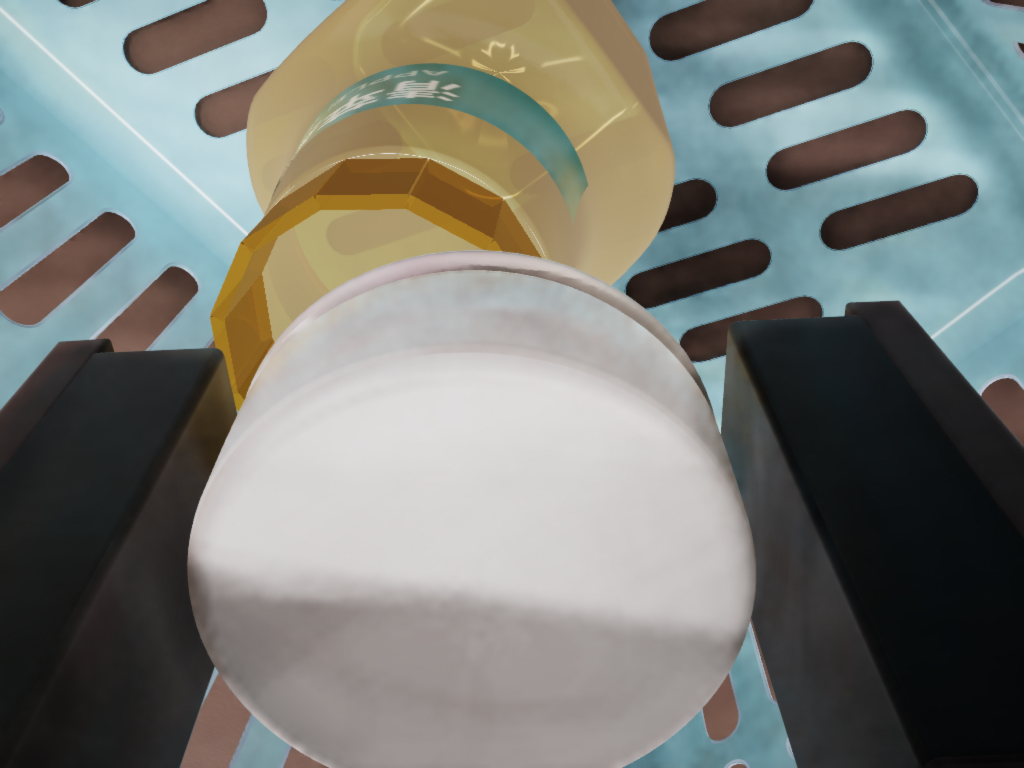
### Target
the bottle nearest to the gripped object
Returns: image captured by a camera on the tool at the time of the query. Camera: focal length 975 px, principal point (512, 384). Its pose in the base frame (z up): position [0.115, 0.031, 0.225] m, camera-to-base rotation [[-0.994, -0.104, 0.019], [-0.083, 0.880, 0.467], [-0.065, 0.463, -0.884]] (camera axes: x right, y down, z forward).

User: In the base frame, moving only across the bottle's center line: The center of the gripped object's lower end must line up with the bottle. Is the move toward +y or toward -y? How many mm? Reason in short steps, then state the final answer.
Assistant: Move to the right ≈ -11.6 mm, along [-0.98, 0.21, 0.00]
Move further from the camera ≈ 1.3 mm, along [0.21, 0.98, 0.00]
y: -11.6 × 0.21 + 1.3 × 0.98 = -1.2 mm
Final answer: 1.2 mm -y
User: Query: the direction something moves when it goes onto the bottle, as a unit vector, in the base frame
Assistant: [0.00, 0.00, -1.00]
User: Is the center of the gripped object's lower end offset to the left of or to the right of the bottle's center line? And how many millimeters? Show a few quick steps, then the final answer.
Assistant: Leading end at (479, 474), bottle at (378, 355)
Gap along the axis ≈ 17.2 mm
Pushed straight on, it lands at (495, 378)
Its miss has a component of 119.0 px to the right
Scale that way ≈ 10.3 px/mm
Offset = 119.0 / 10.3 = 11.6 mm
Final answer: 11.6 mm right
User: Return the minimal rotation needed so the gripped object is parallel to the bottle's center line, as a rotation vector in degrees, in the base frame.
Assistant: [0, 4, 0]
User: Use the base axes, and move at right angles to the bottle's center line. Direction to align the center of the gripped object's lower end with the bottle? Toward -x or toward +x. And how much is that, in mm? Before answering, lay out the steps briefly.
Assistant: Move to the right ≈ -11.6 mm, along [-0.98, 0.21, 0.00]
Move further from the camera ≈ 1.3 mm, along [0.21, 0.98, 0.00]
x: -11.6 × -0.98 + 1.3 × 0.21 = 11.6 mm
Final answer: 11.6 mm +x
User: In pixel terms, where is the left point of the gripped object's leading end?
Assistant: (242, 414)
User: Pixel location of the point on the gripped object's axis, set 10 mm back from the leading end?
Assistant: (475, 548)
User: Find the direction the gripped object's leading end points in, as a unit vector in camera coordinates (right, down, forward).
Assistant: [0.00, -0.46, 0.89]
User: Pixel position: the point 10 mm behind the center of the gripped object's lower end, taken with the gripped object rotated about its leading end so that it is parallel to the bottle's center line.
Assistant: (466, 548)
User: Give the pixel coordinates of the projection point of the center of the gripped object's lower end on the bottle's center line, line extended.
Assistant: (339, 447)
